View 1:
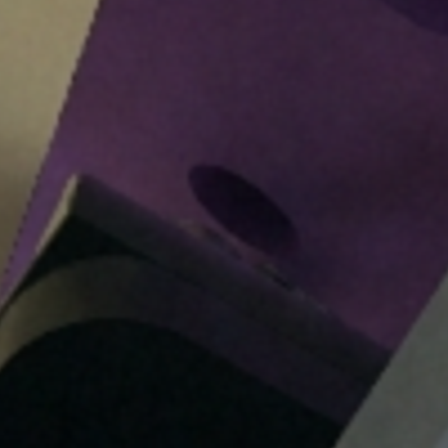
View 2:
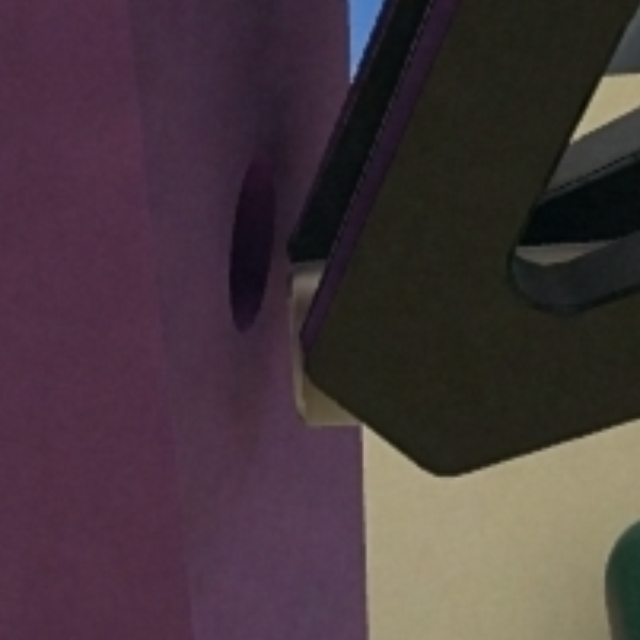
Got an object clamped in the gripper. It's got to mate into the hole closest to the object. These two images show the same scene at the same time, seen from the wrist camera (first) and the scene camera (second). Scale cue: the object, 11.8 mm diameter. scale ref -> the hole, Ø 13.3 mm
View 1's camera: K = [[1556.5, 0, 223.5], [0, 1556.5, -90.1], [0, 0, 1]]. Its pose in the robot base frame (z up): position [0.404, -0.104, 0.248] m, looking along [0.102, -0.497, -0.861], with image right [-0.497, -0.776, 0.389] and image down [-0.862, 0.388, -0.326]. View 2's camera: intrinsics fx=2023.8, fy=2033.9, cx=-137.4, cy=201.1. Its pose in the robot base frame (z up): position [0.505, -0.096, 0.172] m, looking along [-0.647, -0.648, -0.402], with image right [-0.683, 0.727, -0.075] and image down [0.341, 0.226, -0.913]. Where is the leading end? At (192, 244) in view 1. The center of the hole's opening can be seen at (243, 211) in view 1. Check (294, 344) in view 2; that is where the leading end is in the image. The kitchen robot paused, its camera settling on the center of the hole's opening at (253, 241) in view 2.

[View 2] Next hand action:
Swing the object's tail end 11° toward the bottom of the picture and 9° to the near side, pivoting on its leading end. Move the object 7 mm toward the top of the picture and 3 mm to the near side. Then slide it straight in.
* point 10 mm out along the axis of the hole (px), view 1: (183, 291)
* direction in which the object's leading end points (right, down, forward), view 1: [0.36, -0.75, 0.56]
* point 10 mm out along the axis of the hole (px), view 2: (395, 257)
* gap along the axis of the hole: 3 mm
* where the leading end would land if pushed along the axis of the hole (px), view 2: (251, 339)
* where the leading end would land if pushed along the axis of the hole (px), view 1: (210, 221)
